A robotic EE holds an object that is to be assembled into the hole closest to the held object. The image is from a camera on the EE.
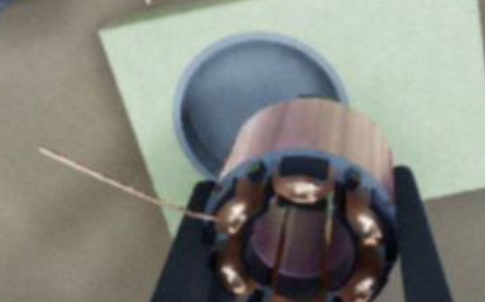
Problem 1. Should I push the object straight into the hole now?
No. Tilt the object's tail end 4° right and 5° toward the camera, pivoting on its leading end. Shift the object 13.1 mm left and 4.3 mm toward the camera. Then slide it straight in.
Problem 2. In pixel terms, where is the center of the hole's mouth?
[261, 119]
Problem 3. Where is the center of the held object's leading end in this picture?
[313, 165]
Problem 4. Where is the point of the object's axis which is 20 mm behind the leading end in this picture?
[305, 213]
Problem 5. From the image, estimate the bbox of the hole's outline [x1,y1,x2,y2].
[180, 39, 342, 191]
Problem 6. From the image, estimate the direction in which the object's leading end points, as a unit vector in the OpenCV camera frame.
[0.05, -0.48, 0.88]
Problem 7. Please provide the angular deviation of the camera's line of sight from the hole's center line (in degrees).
21
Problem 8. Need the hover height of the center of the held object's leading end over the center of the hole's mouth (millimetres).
14.6
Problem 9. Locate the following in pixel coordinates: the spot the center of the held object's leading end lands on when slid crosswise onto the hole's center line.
[257, 142]
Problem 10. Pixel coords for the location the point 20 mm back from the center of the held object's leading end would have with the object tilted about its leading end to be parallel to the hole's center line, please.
[313, 206]
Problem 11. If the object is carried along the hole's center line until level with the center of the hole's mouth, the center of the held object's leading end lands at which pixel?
[313, 141]
